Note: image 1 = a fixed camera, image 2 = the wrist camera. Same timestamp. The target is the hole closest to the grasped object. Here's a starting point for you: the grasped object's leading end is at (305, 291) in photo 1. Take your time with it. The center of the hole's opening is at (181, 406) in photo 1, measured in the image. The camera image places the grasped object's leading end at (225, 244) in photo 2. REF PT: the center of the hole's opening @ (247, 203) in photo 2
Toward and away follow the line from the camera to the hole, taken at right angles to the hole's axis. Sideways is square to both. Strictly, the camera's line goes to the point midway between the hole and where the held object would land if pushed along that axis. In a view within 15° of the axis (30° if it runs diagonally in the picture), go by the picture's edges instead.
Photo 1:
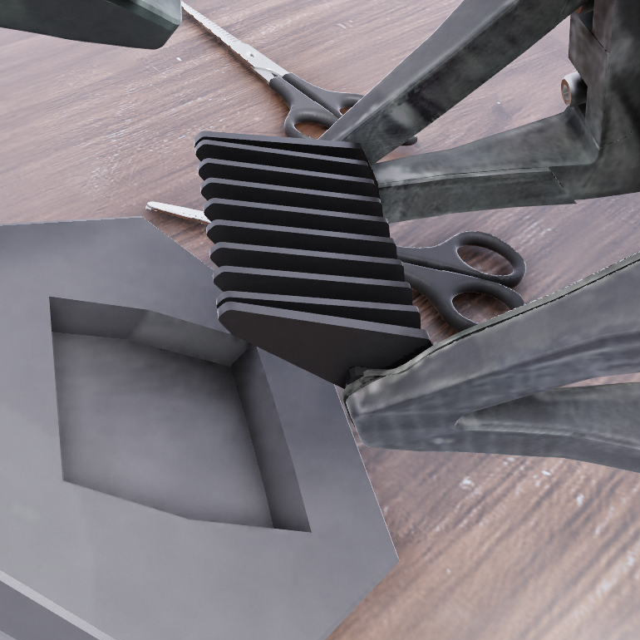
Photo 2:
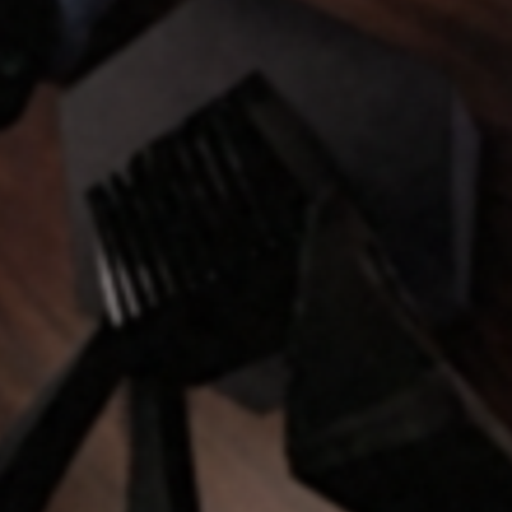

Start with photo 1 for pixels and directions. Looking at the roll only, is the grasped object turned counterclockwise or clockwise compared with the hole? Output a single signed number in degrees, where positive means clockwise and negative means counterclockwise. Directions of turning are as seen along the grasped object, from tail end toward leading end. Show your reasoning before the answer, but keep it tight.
Across its leading end, its midline runs from (283, 200) to (331, 403)
Matched to the hole, that would run from (280, 197) to (336, 405)
So it's rolled about 3° clockwise
Answer: 3
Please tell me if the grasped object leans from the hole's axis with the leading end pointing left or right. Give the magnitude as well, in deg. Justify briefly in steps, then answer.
Leading end at (305, 291)
10 mm back along its center line: (348, 259)
If it were straight, that would be at (341, 253)
The difference has a component of 8.8 px right
At about 5.72 px/mm, that's 8.8 / 5.72 = 1.5 mm
Its tail end leans asin(1.5 / 10) = 9° that way, so its leading end points left
Answer: 9° left
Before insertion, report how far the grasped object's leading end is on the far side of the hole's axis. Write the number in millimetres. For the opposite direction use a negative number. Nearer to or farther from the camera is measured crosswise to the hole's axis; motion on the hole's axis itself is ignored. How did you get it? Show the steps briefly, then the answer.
Photo 1: leading end at (305, 291), hole at (181, 406)
Photo 2: leading end at (225, 244), hole at (247, 203)
Let g be the gap along the axis, d the offset away from photo 1's camera, and s the offset to the right in photo 1
s ≈ 2.1 mm
In photo 1 it looks 31.2 mm out along the axis: 0.76 g + 0.65 d - 0.01 s = 31.2
In photo 2 it looks 9.3 mm out along the axis: 0.29 g - 0.66 d + 0.7 s = 9.3
Solving: g = 37.2 mm, d = 4.5 mm
Answer: 4.5
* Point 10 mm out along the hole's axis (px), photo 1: (206, 379)
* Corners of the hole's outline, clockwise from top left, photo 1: (47, 279), (256, 341), (313, 532), (64, 506)
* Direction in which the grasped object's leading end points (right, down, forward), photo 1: [-0.65, 0.46, 0.60]
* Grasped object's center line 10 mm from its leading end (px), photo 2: (213, 262)
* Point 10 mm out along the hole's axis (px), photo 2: (238, 209)
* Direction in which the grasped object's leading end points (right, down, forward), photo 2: [0.21, -0.31, 0.93]
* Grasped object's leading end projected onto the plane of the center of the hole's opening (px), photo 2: (261, 213)
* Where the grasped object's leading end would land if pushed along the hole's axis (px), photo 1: (197, 403)
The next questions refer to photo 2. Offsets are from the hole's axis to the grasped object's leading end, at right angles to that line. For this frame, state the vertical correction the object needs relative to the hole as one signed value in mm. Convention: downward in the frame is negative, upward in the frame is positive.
+2.8 mm
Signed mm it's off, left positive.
-4.0 mm
